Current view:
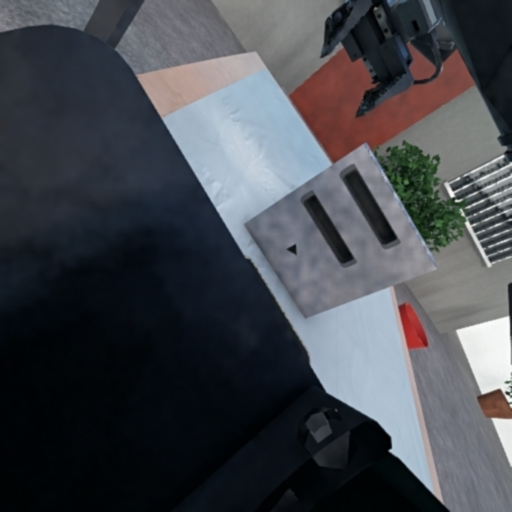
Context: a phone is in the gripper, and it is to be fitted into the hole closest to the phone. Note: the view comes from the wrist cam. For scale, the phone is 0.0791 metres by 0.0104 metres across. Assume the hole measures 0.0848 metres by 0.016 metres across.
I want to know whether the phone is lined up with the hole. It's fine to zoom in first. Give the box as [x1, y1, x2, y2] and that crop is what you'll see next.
[190, 130, 420, 360]
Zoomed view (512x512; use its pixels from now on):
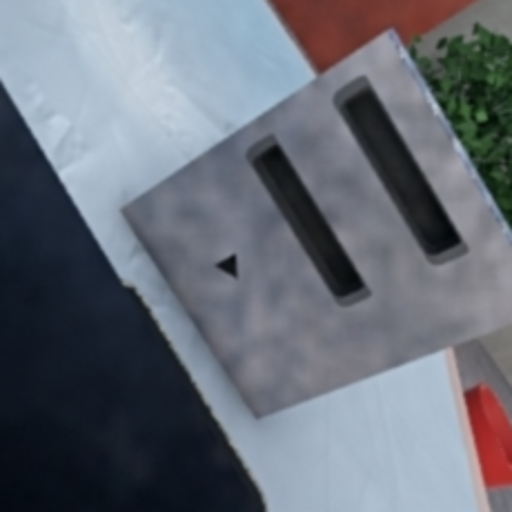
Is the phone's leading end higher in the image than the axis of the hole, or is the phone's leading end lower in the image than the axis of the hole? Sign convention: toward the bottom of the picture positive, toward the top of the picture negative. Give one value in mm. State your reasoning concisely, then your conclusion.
Leading end at x=190, y=396, hole at x=307, y=223
Gap along the axis ≈ 170.6 mm
Pushed straight in, it lands at x=304, y=222
Its miss has a component of 0.6 px toward the top of the picture
Scale that way ≈ 1.92 px/mm
Offset = 0.6 / 1.92 = 0.3 mm
=> -0.3
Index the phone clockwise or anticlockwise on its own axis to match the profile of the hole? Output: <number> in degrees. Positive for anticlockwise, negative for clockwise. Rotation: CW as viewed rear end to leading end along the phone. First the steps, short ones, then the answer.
Across its leading end, its midline runs from x=124, y=288 to x=255, y=502
Matched to the hole, that would run from x=124, y=288 to x=255, y=502
So it's rolled about 0°
=> 0
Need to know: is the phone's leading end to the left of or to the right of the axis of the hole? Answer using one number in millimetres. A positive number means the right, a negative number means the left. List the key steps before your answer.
Leading end at x=190, y=396, hole at x=307, y=223
Gap along the axis ≈ 170.6 mm
Pushed straight in, it lands at x=304, y=222
Its miss has a component of 3.3 px to the left
Scale that way ≈ 2.03 px/mm
Offset = 3.3 / 2.03 = 1.6 mm
=> -1.6
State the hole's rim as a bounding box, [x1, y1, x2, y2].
[253, 144, 362, 297]
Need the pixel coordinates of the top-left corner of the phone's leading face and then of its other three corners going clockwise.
x=111, y=296, x=137, y=281, x=270, y=498, x=241, y=507
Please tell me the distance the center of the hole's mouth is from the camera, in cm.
33.6 cm
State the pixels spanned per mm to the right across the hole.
2.0
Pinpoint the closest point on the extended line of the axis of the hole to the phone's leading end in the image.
x=196, y=399
